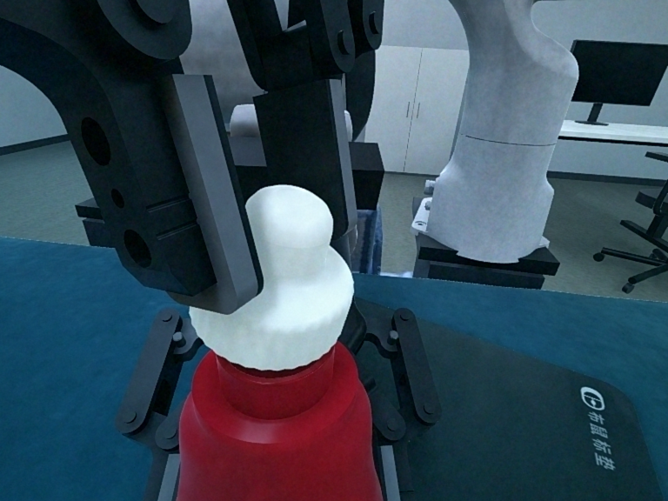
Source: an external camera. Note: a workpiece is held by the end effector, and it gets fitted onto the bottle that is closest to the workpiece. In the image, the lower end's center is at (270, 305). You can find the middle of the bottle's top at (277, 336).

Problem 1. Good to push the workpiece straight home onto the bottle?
No. Tilt the workpiece's rear end 10 degrees to the left and 9 degrees further from the camera, pivoting on its lower end. Shift the workpiece 5 mm nearer to the camera. Then slide it straight on.

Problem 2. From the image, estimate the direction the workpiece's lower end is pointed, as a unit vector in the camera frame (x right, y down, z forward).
[-0.26, 0.79, 0.55]

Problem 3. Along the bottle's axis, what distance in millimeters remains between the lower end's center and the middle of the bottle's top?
6 mm

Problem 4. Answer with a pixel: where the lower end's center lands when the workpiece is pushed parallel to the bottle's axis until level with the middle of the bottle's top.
(271, 324)
